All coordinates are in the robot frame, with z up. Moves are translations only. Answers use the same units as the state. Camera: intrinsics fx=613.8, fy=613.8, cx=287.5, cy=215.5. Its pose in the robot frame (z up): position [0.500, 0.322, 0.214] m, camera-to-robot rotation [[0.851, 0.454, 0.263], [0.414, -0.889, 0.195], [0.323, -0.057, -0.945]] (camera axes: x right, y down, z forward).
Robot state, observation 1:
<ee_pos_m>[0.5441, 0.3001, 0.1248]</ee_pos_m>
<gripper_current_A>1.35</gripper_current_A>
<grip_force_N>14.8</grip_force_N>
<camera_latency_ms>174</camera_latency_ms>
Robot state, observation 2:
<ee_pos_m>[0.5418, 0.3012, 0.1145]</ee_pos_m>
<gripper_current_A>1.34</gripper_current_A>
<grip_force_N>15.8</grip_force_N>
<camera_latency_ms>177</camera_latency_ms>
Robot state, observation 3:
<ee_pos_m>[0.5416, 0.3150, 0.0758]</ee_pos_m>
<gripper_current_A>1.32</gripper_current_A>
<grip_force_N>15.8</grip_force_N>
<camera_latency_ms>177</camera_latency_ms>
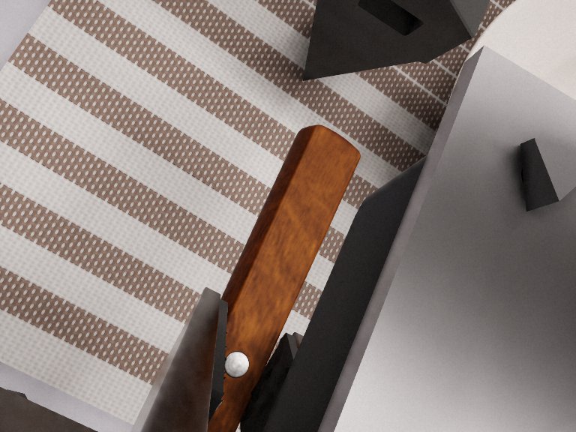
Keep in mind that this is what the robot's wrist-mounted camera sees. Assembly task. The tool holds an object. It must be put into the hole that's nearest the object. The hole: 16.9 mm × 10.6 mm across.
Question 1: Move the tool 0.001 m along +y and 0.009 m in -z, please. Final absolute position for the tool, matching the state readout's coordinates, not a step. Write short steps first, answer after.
Now at [0.5416, 0.3150, 0.0758]
Move by [0.0000, 0.0010, -0.0090]
x: 0.5416 + 0.0000 = 0.5416
y: 0.3150 + 0.0010 = 0.3160
z: 0.0758 - 0.0090 = 0.0668
Answer: [0.5416, 0.3160, 0.0668]

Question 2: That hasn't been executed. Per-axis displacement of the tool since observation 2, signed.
[-0.0002, 0.0138, -0.0387]

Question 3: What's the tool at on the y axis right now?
0.3150 m
